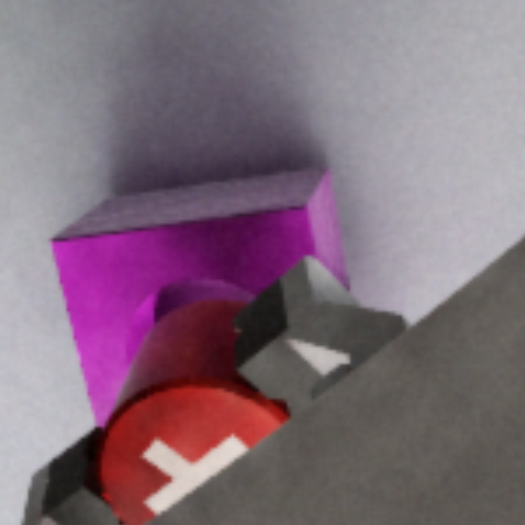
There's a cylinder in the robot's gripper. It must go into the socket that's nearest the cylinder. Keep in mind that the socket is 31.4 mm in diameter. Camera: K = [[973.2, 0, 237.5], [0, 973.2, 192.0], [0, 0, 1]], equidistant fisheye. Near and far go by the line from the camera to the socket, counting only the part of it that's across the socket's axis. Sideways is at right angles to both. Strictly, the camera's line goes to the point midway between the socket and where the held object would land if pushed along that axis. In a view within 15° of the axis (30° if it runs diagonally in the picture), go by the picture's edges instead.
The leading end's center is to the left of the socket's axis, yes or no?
no
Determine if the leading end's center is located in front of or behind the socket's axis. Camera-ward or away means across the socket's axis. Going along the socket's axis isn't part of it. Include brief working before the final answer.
Leading end at (223, 381), socket at (207, 359)
Gap along the axis ≈ 13.1 mm
Pushed straight in, it lands at (239, 352)
Its miss has a component of 21.9 px toward the viewer
Scale that way ≈ 4.88 px/mm
Offset = 21.9 / 4.88 = 4.5 mm
Final answer: in front
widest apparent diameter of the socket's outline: 171 px
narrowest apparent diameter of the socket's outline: 151 px
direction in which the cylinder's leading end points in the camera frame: [0.09, -0.26, 0.96]
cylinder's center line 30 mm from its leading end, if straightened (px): (177, 466)
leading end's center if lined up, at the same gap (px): (189, 388)
